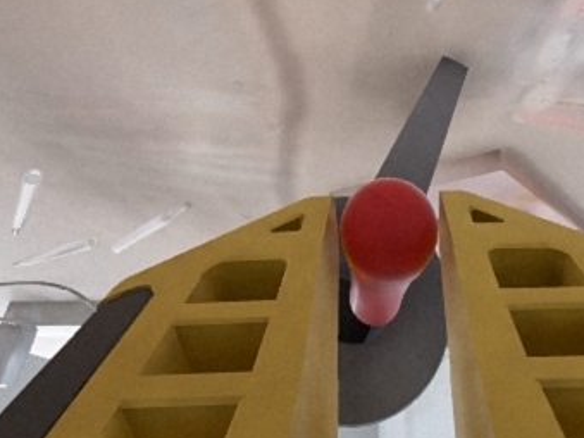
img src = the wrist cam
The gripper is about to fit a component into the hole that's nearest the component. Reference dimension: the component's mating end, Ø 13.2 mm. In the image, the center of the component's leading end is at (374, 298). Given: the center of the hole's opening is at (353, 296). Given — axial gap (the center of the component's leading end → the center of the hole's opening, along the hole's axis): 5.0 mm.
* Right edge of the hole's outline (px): (392, 298)
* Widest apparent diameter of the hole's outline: 91 px
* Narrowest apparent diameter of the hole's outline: 80 px
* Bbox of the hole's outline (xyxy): [312, 253, 392, 344]
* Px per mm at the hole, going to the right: 4.6
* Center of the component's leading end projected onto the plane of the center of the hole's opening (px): (370, 303)

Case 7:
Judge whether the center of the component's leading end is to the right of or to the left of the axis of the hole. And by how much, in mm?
3.8 mm right

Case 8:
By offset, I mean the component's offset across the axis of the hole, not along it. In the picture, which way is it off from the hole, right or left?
right

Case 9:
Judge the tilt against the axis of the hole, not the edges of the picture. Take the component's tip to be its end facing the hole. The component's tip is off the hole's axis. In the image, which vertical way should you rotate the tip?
Up

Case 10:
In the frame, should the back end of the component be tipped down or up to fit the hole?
down

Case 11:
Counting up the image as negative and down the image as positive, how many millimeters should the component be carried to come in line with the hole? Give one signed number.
-1.2 mm
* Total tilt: 10°
